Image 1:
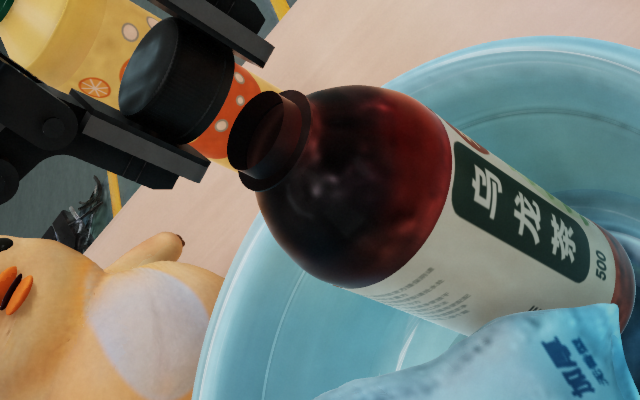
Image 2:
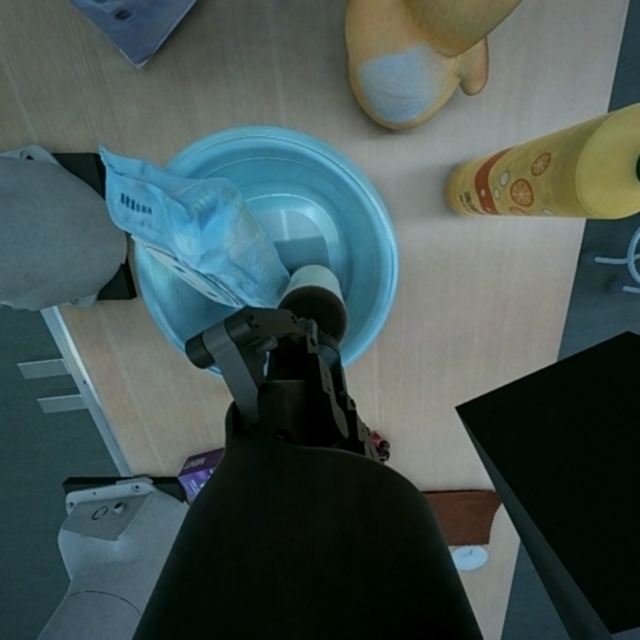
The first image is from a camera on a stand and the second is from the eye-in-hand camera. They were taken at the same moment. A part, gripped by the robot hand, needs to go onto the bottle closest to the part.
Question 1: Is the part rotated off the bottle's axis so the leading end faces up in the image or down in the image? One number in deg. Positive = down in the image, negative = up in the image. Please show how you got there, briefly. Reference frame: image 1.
Leading end at (200, 94)
10 mm back along its center line: (170, 78)
If it were straight, that would be at (170, 78)
The difference has a component of 0.3 px up in the image
At about 3.69 px/mm, that's 0.3 / 3.69 = 0.1 mm
Its tail end leans asin(0.1 / 10) = 1° that way, so its leading end points down in the image
Final answer: 1

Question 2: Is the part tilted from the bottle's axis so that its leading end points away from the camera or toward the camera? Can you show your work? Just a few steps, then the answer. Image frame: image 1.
Leading end at (200, 94)
10 mm back along its center line: (170, 78)
If it were straight, that would be at (170, 78)
The difference has a component of 0.4 px away from the camera
At about 1.57 px/mm, that's 0.4 / 1.57 = 0.3 mm
Its tail end leans asin(0.3 / 10) = 2° that way, so its leading end points toward the camera
Final answer: toward

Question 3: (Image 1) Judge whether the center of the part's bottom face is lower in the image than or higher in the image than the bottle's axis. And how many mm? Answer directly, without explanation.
higher, 1.9 mm

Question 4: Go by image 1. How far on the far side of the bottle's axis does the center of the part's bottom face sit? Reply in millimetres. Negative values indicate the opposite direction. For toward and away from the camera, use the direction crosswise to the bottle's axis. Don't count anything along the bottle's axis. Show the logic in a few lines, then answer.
Image 1: leading end at (200, 94), bottle at (272, 139)
Image 2: leading end at (317, 352), bottle at (309, 340)
Let g be the gap along the axis, d the offset away from image 1's camera, and s the offset downward in image 1
s ≈ -1.9 mm
In image 1 it looks 23.5 mm out along the axis: 0.84 g + 0.55 d = 23.5
In image 2 it looks 7.8 mm out along the axis: 0.42 g - 0.56 d - 0.71 s = 7.8
Solving: g = 23.8 mm, d = 6.3 mm
Final answer: 6.3
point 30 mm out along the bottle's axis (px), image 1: (188, 95)
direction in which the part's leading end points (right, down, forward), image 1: [0.72, 0.36, 0.60]
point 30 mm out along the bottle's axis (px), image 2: (307, 359)
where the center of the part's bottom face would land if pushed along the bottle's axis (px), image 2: (318, 338)
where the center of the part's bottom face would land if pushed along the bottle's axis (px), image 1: (264, 128)
